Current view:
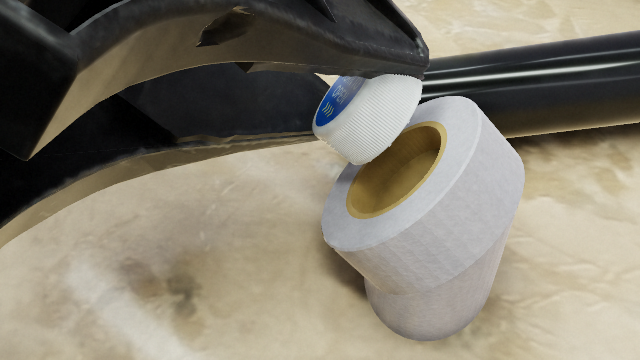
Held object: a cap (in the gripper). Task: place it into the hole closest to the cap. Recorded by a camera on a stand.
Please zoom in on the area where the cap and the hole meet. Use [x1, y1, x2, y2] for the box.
[290, 10, 530, 250]
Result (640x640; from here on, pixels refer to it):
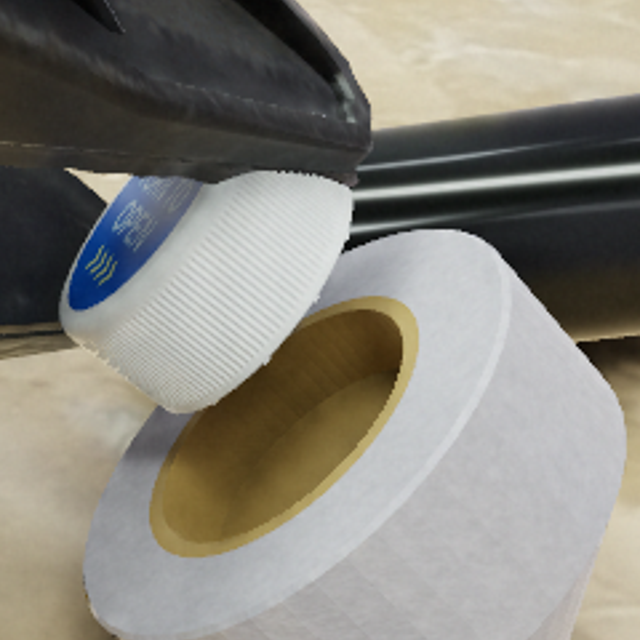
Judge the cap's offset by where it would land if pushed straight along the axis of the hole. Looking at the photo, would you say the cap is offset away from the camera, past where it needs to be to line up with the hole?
Yes
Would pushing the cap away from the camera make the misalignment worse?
Yes
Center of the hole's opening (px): (277, 423)
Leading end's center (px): (254, 296)
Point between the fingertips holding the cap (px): (236, 267)
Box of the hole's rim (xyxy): [163, 309, 403, 542]
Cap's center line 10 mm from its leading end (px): (182, 241)
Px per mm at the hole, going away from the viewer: 4.3
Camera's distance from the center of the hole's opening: 17.1 cm
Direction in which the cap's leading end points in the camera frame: [0.78, 0.54, 0.32]
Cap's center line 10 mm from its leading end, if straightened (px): (192, 231)
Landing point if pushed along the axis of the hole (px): (302, 348)
